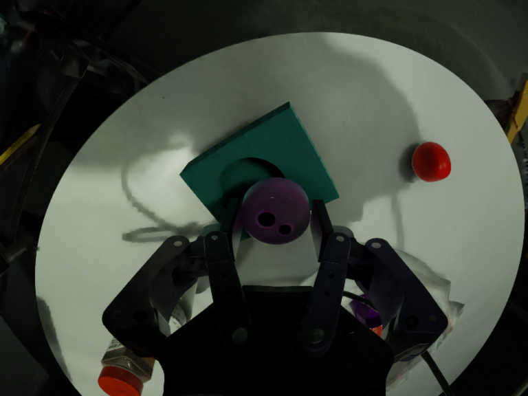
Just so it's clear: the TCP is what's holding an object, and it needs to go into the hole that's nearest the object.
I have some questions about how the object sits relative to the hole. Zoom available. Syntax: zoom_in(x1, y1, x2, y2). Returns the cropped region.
zoom_in(190, 110, 410, 330)
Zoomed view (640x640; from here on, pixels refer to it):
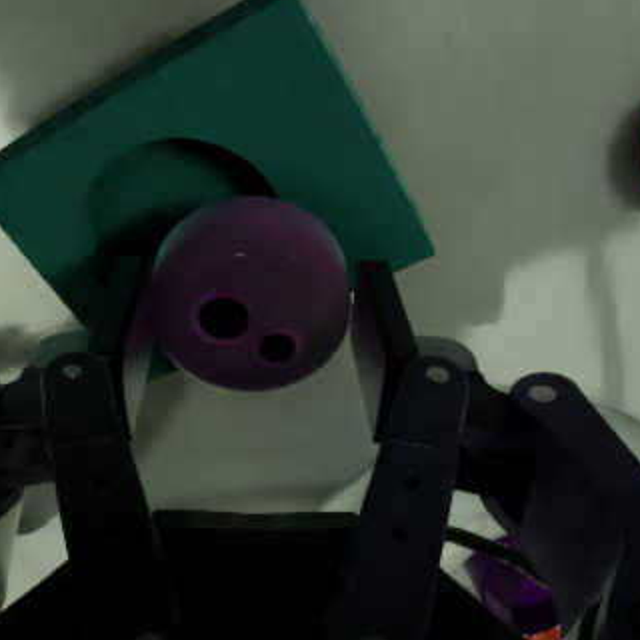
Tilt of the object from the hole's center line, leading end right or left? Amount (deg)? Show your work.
Leading end at (249, 281)
20 mm back along its center line: (248, 334)
If it were straight, that would be at (247, 335)
The difference has a component of 0.9 px right
At about 4.78 px/mm, that's 0.9 / 4.78 = 0.2 mm
Its rear end leans asin(0.2 / 20) = 1° that way, so its leading end points left
=> left, 1 degree
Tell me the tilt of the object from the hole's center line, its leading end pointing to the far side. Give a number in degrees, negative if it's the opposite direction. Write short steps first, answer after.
If it were straight, the object would be seen about 34° from end-on
It's seen about 33° from end-on
Its rear end leans 34 - 33 = 1° to the near side, so its leading end points to the far side
=> +1
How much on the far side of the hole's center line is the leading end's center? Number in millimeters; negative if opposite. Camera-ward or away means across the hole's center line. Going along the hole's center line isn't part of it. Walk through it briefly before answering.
Leading end at (249, 281), hole at (180, 236)
Gap along the axis ≈ 9.1 mm
Pushed straight in, it lands at (250, 260)
Its miss has a component of 15.3 px to the far side
Scale that way ≈ 3.54 px/mm
Offset = 15.3 / 3.54 = 4.3 mm
=> +4.3
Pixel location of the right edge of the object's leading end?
(345, 292)
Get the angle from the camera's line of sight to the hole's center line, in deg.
31 degrees
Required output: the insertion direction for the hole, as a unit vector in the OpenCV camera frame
[0.06, -0.53, 0.84]
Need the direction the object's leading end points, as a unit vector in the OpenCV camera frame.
[0.05, -0.52, 0.85]
